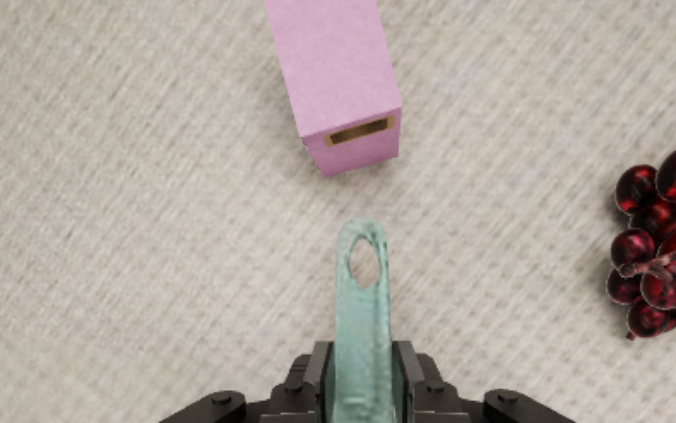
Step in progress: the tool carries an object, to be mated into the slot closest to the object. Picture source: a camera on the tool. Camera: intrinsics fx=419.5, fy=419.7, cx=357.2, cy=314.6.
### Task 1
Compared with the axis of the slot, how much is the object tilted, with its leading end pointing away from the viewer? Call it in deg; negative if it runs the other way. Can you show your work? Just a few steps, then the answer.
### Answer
If it were straight, the object would be seen about 80° from end-on
It's seen about 79° from end-on
Its back end leans 80 - 79 = 1° toward the viewer, so its leading end points away from the viewer
=> 1
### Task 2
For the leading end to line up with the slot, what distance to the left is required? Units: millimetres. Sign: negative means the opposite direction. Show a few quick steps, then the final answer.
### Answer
Leading end at x=362, y=218, slot at x=359, y=131
Gap along the axis ≈ 30.6 mm
Pushed straight in, it lands at x=341, y=138
Its miss has a component of 19.2 px to the left
Scale that way ≈ 2.7 px/mm
Offset = 19.2 / 2.7 = 7.1 mm
=> -7.1
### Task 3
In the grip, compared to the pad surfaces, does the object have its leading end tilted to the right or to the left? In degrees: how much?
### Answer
0°
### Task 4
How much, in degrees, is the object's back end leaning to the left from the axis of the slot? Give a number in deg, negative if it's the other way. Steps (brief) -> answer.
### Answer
Leading end at x=362, y=218
50 mm back along its center line: x=364, y=350
If it were straight, that would be at x=395, y=346
The difference has a component of 31.7 px to the left
At about 2.62 px/mm, that's 31.7 / 2.62 = 12.1 mm
Its back end leans asin(12.1 / 50) = 14° that way, so its leading end points to the right
=> 14
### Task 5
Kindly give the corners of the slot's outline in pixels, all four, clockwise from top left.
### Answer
x=329, y=135, x=387, y=117, x=387, y=128, x=333, y=144
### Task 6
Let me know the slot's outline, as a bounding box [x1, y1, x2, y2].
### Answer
[329, 117, 387, 144]
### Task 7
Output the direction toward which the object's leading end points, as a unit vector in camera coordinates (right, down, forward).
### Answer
[-0.01, -1.00, -0.04]
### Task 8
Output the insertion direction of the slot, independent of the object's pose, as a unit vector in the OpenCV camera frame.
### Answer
[-0.26, -0.97, -0.04]
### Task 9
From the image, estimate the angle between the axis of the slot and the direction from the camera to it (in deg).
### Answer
69
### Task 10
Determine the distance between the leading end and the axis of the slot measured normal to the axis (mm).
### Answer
7.3
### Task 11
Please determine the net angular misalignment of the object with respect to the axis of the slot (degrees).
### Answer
14
